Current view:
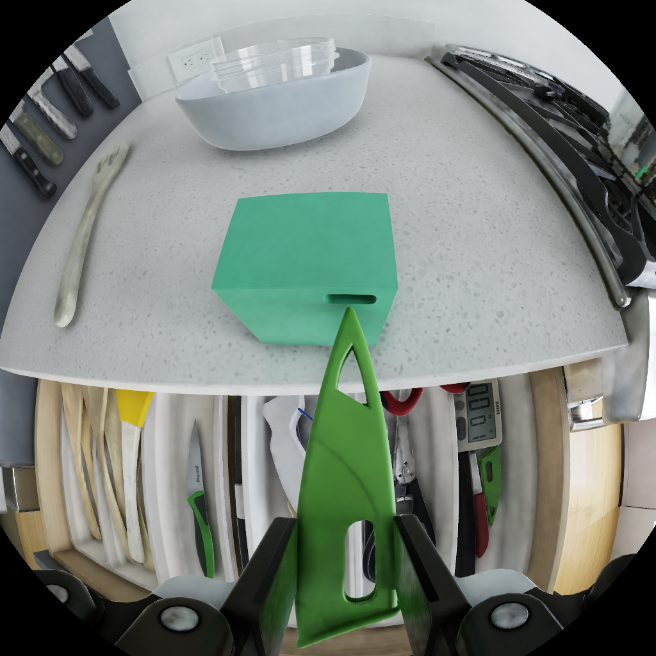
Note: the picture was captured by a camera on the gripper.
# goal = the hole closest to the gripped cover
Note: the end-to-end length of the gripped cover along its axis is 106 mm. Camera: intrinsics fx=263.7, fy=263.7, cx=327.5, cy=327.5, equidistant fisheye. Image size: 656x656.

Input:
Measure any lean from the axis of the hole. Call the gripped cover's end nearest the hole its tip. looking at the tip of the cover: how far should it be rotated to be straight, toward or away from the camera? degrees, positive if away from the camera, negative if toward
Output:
-6°

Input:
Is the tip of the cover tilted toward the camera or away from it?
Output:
away

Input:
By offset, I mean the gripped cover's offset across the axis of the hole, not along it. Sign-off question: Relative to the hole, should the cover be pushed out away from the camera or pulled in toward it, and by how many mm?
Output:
In toward the camera, 5.0 mm
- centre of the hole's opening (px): (350, 299)
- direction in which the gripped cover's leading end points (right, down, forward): [0.06, -0.90, 0.44]
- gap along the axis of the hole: 1.3 mm
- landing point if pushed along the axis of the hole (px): (350, 306)
